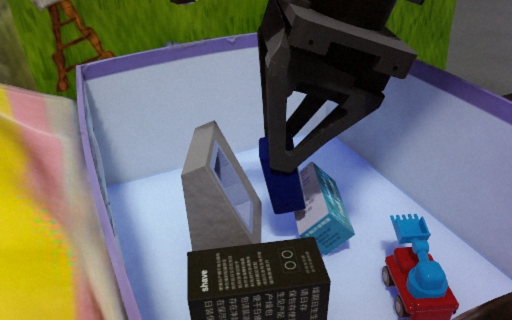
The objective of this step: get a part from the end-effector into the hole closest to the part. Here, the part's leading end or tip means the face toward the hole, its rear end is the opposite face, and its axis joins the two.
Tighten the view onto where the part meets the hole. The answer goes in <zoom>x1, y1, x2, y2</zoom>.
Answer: <zoom>180, 110, 350, 280</zoom>
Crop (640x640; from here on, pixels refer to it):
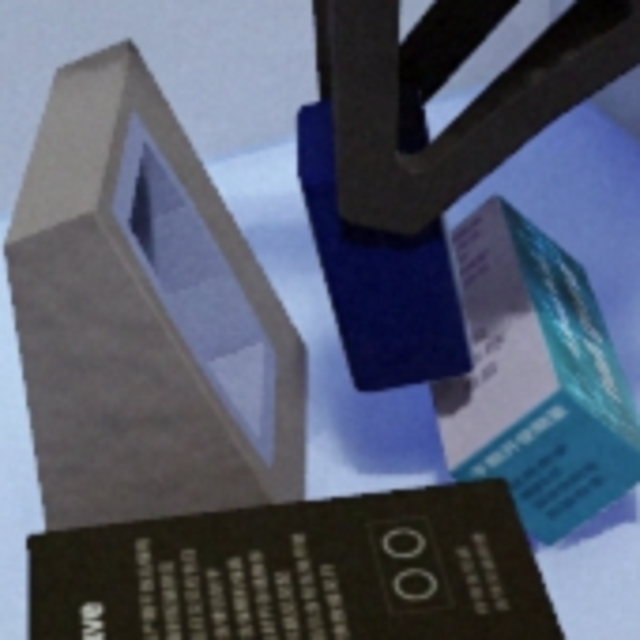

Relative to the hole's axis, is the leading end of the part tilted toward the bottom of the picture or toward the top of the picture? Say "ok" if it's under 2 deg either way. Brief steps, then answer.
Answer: Leading end at (324, 252)
20 mm back along its center line: (429, 232)
If it were straight, that would be at (423, 215)
The difference has a component of 17.8 px toward the bottom of the picture
At about 5.37 px/mm, that's 17.8 / 5.37 = 3.3 mm
Its rear end leans asin(3.3 / 20) = 9° that way, so its leading end points toward the top of the picture
Answer: Up

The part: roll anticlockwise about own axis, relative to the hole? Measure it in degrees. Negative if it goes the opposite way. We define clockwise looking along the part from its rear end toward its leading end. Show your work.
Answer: Across its leading end, its midline runs from (295, 142) to (351, 353)
Matched to the hole, that would run from (295, 139) to (351, 356)
So it's rolled about 2° anticlockwise
Answer: 2

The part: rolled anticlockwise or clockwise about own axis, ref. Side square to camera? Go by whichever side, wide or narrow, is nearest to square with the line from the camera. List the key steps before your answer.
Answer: Across its leading end, its midline runs from (295, 142) to (351, 353)
Square to the camera, that would run from (299, 122) to (350, 383)
So it's rolled about 35° anticlockwise
Answer: Anticlockwise

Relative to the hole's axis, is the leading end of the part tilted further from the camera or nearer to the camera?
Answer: Nearer

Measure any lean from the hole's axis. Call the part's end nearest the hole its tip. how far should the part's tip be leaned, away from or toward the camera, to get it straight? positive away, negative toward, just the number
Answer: +7°

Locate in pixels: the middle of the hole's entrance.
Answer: (202, 289)

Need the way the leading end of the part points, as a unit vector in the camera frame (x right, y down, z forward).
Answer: [-0.97, 0.19, 0.11]

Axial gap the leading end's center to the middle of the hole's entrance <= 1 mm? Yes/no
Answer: No

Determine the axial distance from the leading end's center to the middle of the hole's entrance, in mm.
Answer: 24.8 mm

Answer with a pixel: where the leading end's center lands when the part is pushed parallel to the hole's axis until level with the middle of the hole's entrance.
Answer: (206, 296)

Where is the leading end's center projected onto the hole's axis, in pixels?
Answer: (320, 245)
